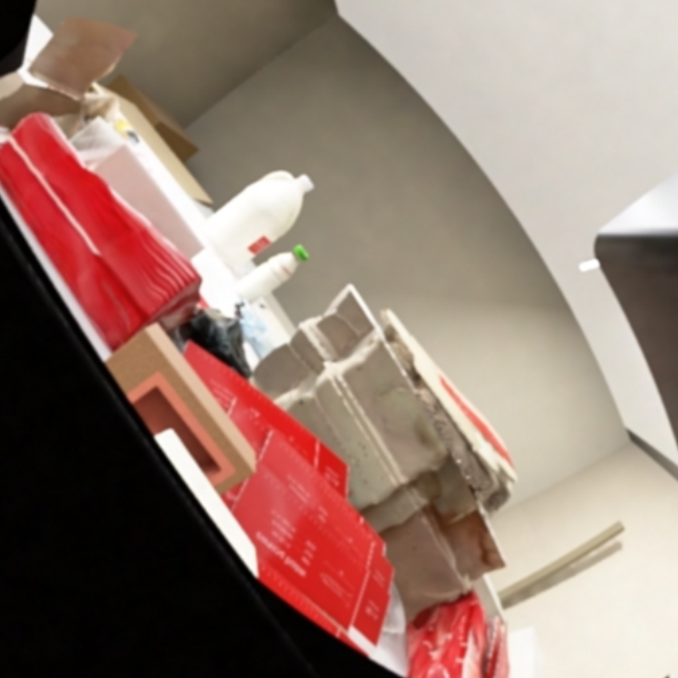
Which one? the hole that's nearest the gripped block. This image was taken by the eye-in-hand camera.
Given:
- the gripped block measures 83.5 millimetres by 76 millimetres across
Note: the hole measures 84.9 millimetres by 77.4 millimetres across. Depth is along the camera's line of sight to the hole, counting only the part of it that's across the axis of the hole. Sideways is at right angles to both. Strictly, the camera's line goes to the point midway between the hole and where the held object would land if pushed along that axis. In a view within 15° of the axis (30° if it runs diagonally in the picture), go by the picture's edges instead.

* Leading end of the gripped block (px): (147, 533)
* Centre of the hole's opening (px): (144, 460)
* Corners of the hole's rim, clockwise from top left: (70, 449), (156, 384), (222, 469), (134, 526)
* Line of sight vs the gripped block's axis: 19 degrees
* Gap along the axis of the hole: 107 mm
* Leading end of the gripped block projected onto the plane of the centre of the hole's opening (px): (176, 460)
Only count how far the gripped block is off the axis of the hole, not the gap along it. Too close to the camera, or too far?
Too close.
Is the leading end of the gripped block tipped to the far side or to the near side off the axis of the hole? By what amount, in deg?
Far side, 13 degrees
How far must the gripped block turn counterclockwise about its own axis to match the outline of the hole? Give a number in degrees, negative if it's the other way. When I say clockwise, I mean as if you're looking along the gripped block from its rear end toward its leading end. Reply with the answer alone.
1
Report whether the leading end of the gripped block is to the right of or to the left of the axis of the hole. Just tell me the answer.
Right
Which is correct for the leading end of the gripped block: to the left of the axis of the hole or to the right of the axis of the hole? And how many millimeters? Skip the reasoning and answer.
Right, 21 mm
